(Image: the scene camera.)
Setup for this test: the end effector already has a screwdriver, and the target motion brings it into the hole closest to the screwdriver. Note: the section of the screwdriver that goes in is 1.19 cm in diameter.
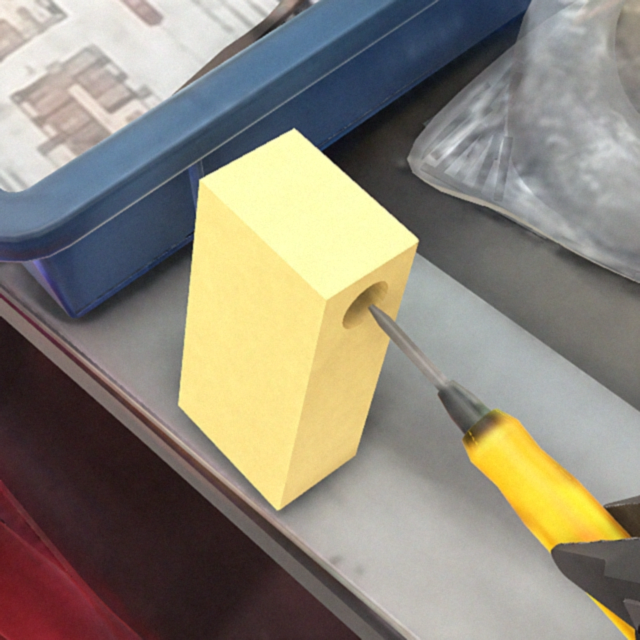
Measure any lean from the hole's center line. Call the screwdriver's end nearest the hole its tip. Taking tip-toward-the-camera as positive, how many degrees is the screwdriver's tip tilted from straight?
5 degrees

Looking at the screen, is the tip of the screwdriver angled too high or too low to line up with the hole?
Too high

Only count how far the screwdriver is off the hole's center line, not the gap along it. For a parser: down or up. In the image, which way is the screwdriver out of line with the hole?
up
